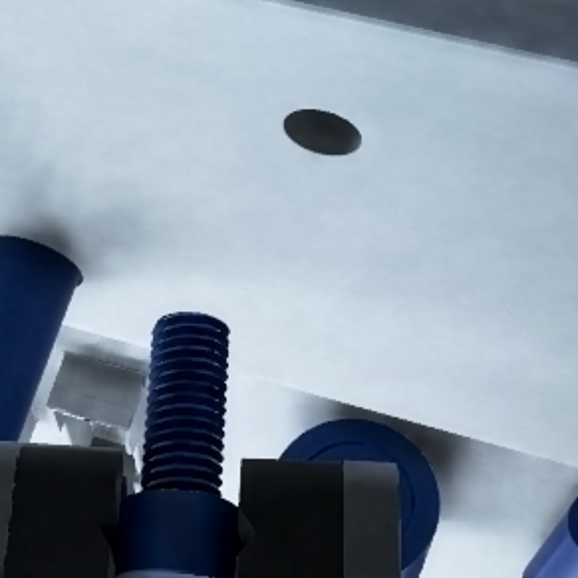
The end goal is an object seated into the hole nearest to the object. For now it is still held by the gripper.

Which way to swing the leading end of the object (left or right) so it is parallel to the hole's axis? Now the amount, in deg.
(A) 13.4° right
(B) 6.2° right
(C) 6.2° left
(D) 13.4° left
A

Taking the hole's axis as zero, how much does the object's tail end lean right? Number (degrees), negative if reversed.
13.4

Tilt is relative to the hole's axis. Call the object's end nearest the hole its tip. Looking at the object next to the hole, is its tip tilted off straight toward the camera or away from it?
Its tip is tilted off away from the camera.

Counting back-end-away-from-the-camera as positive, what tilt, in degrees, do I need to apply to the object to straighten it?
5.7 degrees

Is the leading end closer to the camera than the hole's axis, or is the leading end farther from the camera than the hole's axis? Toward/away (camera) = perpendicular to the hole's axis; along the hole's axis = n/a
Closer

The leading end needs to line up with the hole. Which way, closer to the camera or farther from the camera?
Farther

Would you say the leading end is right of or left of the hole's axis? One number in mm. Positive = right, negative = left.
-7.0
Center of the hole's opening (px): (322, 133)
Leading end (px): (191, 327)
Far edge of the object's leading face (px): (187, 344)
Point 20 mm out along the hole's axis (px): (274, 284)
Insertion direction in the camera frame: [0.32, -0.88, 0.36]
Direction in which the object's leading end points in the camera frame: [0.09, -0.88, 0.46]
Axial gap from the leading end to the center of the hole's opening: 29.6 mm
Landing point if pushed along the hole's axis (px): (268, 96)
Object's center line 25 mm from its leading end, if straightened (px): (115, 551)
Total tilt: 14.5°
